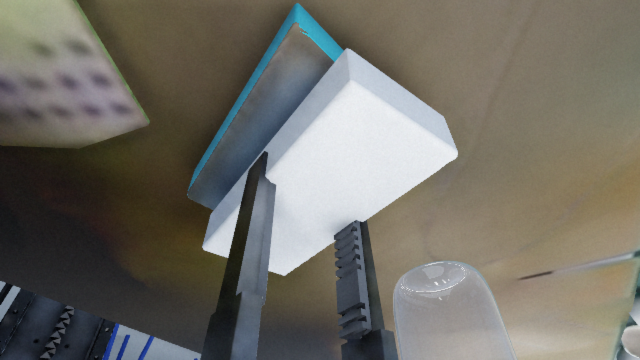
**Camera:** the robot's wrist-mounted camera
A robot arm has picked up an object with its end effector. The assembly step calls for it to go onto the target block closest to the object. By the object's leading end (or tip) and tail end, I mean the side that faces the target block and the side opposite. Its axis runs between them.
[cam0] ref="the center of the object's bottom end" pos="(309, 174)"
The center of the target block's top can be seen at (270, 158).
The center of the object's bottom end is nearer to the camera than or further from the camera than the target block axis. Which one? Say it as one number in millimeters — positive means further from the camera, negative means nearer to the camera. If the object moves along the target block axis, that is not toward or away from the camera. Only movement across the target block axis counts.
-5
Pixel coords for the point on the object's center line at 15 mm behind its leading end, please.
(309, 203)
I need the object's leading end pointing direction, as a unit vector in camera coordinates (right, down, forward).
[-0.01, -0.75, 0.67]
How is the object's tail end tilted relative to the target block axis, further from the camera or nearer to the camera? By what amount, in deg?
further, 1°
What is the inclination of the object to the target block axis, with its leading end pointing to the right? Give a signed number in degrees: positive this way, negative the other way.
0
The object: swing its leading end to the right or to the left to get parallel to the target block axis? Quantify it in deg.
0°
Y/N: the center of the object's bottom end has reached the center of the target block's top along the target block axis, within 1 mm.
no
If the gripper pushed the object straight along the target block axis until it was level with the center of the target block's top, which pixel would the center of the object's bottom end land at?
(309, 153)
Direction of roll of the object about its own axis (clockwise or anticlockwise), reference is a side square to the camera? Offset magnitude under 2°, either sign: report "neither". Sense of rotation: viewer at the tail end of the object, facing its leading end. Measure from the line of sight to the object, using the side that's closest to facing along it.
clockwise
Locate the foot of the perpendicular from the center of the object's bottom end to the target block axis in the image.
(268, 179)
